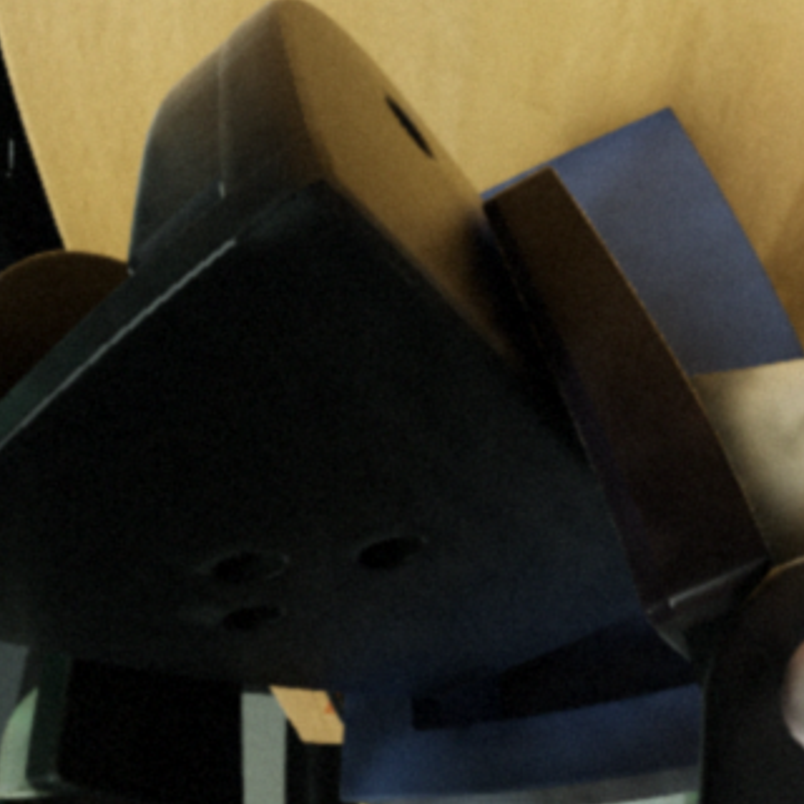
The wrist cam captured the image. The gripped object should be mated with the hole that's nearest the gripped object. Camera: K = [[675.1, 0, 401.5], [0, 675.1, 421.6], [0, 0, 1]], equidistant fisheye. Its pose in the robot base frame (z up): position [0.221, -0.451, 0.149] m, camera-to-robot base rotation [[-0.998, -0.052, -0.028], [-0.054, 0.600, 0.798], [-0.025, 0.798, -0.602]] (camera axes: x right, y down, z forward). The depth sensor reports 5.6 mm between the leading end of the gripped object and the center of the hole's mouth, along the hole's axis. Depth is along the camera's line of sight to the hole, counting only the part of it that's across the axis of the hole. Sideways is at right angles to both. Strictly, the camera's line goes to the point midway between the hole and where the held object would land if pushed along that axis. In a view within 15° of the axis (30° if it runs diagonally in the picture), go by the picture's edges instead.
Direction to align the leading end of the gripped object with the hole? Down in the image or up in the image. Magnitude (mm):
Down, 0.5 mm
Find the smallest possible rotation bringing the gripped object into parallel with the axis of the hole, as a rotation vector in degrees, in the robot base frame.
[8, 6, 2]
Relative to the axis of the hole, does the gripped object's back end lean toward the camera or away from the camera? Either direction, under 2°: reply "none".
Toward
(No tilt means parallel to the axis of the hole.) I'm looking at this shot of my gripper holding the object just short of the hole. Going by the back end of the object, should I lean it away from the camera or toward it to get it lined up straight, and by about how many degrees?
Away from the camera, 8.8°
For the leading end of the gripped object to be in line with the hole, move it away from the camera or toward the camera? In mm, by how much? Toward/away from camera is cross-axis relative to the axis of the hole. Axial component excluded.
Toward, 6.2 mm
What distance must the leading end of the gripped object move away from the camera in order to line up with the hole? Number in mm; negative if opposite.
-6.2
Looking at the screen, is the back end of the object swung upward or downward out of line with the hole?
downward
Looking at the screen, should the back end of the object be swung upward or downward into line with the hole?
upward
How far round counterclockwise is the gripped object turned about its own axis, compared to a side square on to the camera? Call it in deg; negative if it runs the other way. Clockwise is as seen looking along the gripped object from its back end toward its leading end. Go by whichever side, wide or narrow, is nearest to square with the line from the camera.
-32.8
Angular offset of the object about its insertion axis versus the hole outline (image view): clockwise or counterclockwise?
counterclockwise
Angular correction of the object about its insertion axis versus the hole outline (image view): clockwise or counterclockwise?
clockwise
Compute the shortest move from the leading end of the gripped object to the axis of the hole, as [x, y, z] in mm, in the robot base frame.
[-2.7, -2.0, 5.3]
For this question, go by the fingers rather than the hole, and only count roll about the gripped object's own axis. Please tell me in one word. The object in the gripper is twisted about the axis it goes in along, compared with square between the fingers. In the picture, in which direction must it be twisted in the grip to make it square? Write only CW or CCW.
CW
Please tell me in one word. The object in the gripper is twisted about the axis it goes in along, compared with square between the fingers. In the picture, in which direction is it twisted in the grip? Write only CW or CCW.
CCW
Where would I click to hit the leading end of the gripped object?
x=511, y=517
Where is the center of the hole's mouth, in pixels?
x=548, y=555
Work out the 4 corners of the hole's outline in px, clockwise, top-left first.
x=415, y=470, x=667, y=379, x=735, y=673, x=412, y=732
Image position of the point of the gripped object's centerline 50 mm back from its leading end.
x=303, y=378
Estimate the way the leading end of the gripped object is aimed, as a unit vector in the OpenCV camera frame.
[0.53, 0.38, 0.76]
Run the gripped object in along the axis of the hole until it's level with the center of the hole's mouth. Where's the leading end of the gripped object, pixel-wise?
x=526, y=531
